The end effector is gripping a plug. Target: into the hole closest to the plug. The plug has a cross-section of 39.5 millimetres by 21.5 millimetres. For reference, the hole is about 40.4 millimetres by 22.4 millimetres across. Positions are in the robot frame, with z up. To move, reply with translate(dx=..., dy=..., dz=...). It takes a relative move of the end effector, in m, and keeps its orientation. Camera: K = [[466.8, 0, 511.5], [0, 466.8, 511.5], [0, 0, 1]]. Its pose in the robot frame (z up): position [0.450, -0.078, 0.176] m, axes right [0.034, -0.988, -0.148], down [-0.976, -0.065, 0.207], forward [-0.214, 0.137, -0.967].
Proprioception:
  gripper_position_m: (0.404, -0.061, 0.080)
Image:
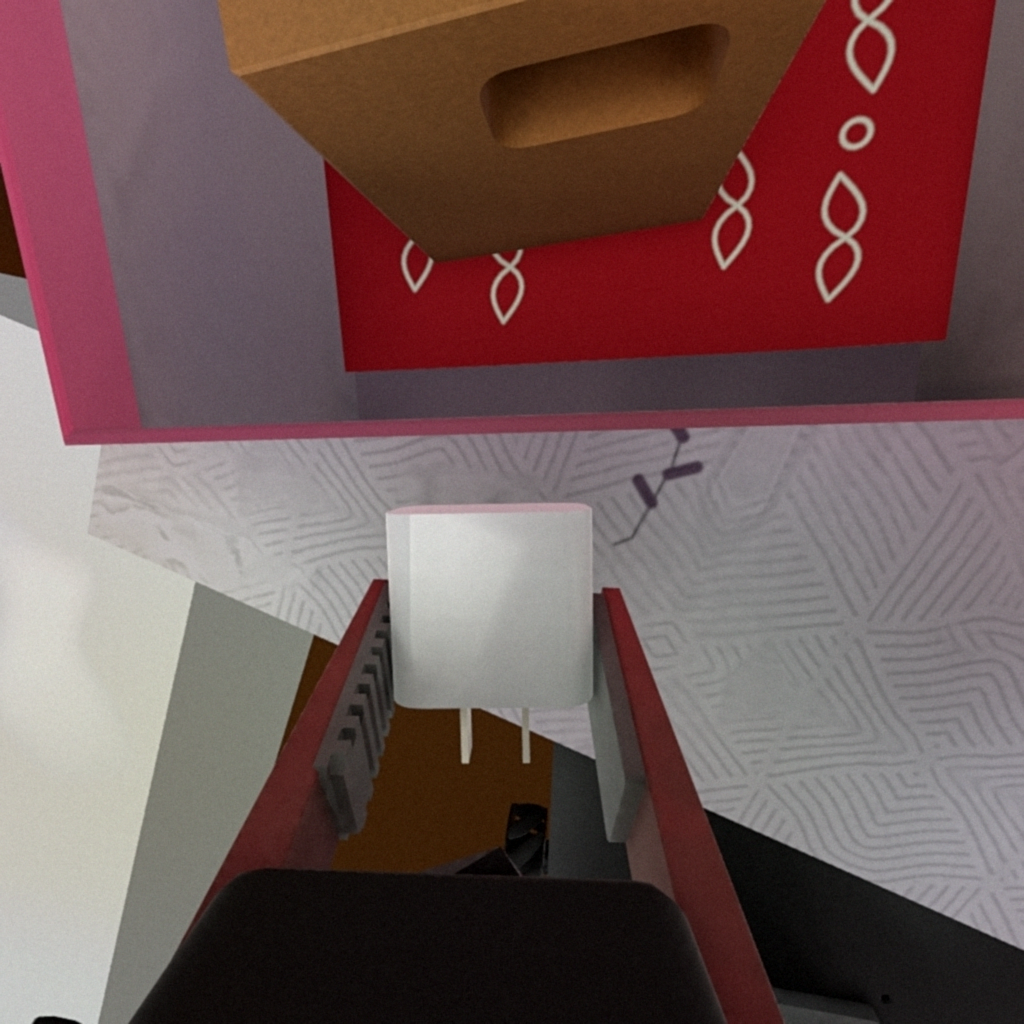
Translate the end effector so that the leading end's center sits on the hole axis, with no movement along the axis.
translate(dx=0.003, dy=-0.026, dz=-0.006)
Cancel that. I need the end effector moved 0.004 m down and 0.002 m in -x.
translate(dx=-0.002, dy=0.000, dz=-0.004)
